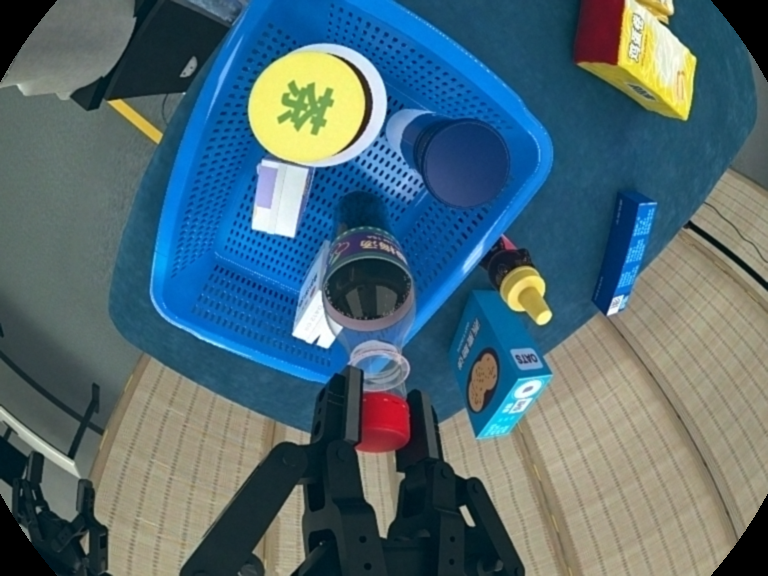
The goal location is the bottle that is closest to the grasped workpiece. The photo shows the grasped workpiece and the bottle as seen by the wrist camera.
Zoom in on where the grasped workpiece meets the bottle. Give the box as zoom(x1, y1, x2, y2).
zoom(330, 360, 430, 460)
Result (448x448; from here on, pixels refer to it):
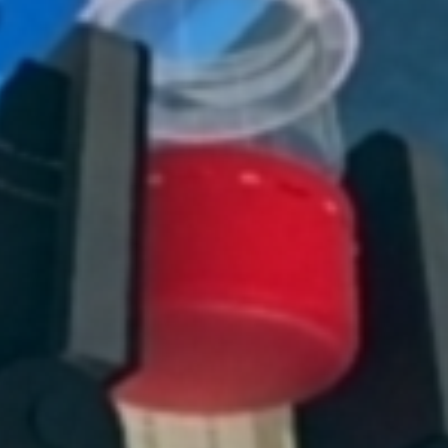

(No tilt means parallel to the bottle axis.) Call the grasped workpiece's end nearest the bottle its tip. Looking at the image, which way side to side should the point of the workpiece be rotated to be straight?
Left

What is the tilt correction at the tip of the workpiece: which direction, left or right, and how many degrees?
Left, 5°

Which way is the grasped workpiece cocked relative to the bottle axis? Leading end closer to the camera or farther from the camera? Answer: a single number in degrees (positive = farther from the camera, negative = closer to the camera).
0

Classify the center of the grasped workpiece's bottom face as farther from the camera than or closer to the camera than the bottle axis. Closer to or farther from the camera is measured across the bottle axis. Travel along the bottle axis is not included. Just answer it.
farther

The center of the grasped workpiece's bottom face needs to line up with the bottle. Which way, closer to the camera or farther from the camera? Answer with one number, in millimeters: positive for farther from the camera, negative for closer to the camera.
-2.9
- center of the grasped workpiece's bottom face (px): [205, 223]
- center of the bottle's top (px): [226, 178]
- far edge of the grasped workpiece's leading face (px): [214, 289]
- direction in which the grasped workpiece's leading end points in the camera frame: [-0.01, -0.59, 0.81]
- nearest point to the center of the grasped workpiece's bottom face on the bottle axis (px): [229, 206]
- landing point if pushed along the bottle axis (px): [202, 195]
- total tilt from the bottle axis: 5°
